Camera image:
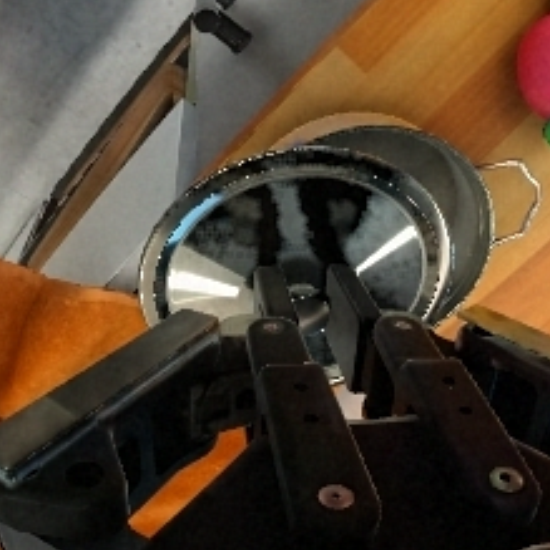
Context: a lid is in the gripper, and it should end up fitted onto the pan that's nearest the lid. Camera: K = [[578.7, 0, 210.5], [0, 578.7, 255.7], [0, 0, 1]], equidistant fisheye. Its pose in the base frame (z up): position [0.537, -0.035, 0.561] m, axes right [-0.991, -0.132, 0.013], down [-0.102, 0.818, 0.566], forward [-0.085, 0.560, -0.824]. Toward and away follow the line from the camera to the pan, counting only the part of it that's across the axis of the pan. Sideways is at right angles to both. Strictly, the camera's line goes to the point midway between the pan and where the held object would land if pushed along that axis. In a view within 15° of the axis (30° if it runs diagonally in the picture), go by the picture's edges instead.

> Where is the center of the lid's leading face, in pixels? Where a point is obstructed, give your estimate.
(299,287)

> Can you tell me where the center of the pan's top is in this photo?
(365,257)

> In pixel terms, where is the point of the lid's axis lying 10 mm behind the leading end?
(303,309)

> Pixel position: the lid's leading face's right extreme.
(450,241)

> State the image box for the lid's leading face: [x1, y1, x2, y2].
[139, 144, 449, 388]

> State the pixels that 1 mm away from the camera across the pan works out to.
2.3

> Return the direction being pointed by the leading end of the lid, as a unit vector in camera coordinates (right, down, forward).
[-0.01, -0.61, 0.79]

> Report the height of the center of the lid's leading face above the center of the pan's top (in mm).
21.7 mm

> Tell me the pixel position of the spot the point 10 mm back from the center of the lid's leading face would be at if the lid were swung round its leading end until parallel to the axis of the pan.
(303,308)

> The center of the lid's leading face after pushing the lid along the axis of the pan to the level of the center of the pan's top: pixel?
(290,248)

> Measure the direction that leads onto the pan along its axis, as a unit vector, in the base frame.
[0.00, 0.00, -1.00]

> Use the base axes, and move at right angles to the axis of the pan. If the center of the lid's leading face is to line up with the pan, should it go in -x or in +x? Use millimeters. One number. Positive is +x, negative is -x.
-27.6

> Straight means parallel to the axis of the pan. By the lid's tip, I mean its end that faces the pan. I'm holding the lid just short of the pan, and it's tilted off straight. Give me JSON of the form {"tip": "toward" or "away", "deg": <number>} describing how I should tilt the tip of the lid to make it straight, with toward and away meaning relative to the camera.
{"tip": "away", "deg": 3}

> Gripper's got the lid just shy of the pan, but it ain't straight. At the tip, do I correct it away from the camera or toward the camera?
Away

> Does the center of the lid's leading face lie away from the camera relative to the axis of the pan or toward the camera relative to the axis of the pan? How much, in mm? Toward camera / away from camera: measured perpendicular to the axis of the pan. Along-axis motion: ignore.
Toward, 13.7 mm

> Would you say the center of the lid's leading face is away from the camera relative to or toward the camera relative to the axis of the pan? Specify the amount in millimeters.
Toward, 13.7 mm

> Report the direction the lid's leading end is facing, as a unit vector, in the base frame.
[0.01, -0.06, -1.00]

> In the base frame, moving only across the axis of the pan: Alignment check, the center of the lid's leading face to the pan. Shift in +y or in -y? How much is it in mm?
+y, 0.5 mm

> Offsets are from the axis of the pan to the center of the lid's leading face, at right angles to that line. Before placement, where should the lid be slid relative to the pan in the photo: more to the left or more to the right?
It should be slid more to the right.

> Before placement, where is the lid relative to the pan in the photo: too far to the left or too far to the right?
It's too far to the left.

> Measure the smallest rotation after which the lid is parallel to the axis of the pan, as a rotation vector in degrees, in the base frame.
[3, 0, 0]

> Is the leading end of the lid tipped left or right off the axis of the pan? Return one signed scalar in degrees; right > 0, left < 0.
1

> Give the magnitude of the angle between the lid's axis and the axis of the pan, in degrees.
3°
